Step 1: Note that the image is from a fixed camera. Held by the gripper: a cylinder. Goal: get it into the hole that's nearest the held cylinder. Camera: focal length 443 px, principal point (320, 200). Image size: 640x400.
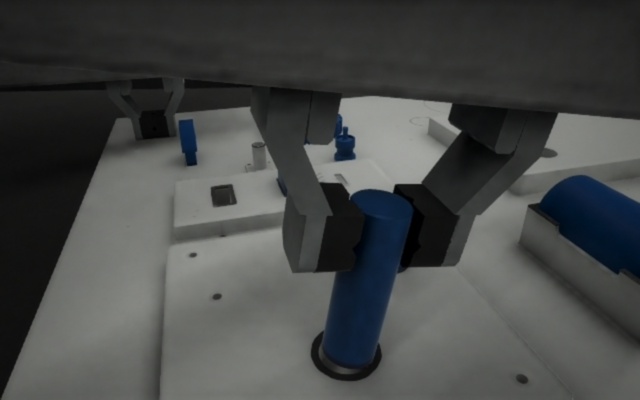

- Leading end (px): (347, 349)
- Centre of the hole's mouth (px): (346, 351)
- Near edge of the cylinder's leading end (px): (347, 370)
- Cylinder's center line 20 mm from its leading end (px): (359, 296)
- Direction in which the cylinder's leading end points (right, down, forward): [-0.14, 0.89, 0.43]
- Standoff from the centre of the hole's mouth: 4.3 mm
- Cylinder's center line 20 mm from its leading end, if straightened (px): (349, 297)

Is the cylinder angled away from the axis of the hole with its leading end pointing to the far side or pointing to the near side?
Near side

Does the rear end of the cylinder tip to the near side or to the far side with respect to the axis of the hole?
Far side

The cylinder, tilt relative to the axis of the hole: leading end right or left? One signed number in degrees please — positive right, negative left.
-9

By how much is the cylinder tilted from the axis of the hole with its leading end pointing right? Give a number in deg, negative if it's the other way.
-9

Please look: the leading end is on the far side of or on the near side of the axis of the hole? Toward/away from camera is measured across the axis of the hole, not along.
Near side

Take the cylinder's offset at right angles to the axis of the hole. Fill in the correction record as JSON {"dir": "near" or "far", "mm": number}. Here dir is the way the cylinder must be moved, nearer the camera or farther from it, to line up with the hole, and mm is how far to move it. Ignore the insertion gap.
{"dir": "far", "mm": 3.1}
